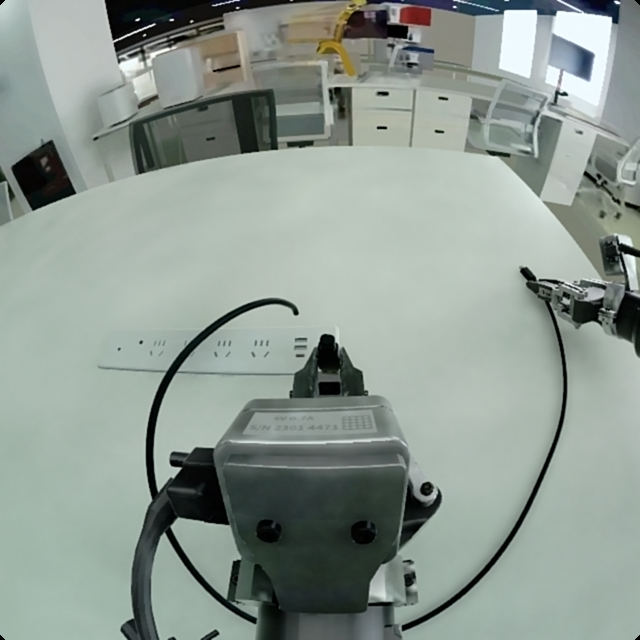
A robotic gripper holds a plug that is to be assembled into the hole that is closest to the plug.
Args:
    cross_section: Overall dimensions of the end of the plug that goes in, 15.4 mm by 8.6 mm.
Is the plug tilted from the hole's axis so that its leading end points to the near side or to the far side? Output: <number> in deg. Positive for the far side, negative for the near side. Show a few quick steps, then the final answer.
If it were straight, the plug would be seen about 30° from end-on
It's seen about 20° from end-on
Its top leans 30 - 20 = 10° to the near side, so its leading end points to the far side
=> 10
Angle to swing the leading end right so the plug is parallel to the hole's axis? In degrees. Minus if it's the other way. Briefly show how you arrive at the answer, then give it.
Leading end at [330, 371]
50 mm back along its center line: [327, 342]
If it were straight, that would be at [327, 330]
The difference has a component of 0.9 px left
At about 1.71 px/mm, that's 0.9 / 1.71 = 0.5 mm
Its top leans asin(0.5 / 50) = 1° that way, so its leading end points right
=> -1
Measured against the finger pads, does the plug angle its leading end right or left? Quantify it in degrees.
0°
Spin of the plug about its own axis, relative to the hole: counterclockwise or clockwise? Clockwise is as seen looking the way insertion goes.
clockwise
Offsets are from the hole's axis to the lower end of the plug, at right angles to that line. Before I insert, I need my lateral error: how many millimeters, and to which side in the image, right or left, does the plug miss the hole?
1.6 mm, right
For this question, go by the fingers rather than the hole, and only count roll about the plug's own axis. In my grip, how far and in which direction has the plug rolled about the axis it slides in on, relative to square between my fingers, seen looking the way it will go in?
8° clockwise
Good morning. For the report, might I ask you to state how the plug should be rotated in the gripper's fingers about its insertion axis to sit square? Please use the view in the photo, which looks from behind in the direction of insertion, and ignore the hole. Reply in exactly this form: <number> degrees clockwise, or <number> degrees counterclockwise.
8 degrees counterclockwise
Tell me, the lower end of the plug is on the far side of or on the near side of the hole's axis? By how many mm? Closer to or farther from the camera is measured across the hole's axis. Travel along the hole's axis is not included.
far side, 0.1 mm
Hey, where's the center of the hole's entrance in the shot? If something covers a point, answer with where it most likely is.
[329, 388]
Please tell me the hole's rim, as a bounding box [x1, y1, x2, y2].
[317, 381, 340, 394]
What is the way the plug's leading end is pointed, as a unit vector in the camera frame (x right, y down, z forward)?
[0.06, 0.49, 0.87]
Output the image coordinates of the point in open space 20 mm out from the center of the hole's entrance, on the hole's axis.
[328, 376]
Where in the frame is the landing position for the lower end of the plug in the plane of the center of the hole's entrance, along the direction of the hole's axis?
[331, 388]
